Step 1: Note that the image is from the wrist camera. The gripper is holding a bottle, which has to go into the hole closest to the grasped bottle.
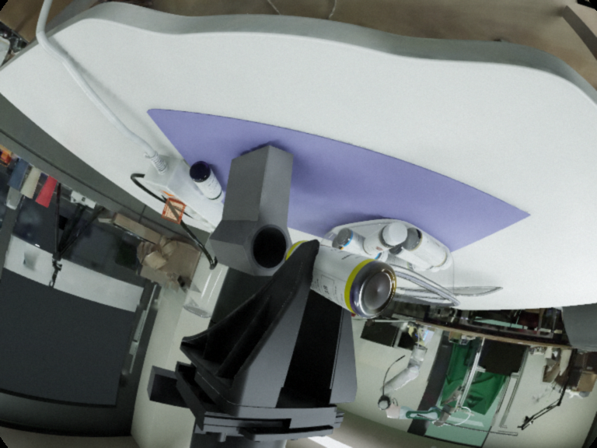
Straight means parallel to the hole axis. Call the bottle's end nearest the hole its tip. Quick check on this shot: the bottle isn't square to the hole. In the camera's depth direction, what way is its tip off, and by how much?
Away from the camera, 13°

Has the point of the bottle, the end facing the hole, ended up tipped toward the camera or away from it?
Away from it

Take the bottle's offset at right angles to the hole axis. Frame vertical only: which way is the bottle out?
Toward the bottom

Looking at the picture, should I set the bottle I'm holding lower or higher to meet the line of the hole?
higher
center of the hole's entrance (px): [270, 247]

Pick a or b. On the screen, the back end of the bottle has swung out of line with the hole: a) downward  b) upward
a

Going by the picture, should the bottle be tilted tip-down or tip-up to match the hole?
tip-down
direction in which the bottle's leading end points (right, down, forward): [-0.47, -0.09, 0.88]
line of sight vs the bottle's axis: 30 degrees
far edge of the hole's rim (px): [286, 250]
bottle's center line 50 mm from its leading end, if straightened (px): [365, 268]
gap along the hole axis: 27.7 mm
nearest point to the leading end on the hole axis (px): [297, 252]
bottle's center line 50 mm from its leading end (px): [347, 279]
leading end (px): [295, 257]
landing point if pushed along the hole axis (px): [269, 252]
